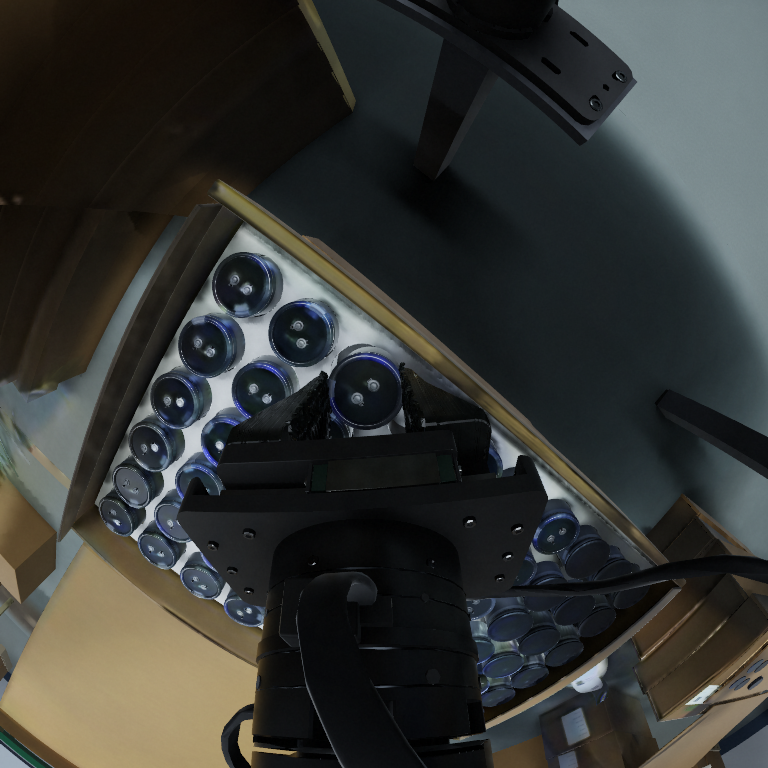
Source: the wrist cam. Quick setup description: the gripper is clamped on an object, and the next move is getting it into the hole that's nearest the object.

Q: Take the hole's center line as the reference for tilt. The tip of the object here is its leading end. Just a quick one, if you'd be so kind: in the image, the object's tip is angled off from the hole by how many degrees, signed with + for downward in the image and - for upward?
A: +6°

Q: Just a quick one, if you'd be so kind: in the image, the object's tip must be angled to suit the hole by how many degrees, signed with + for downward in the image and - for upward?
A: -6°

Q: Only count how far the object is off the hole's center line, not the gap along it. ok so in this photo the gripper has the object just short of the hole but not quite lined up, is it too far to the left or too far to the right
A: too far to the right

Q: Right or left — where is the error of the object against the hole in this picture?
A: Right
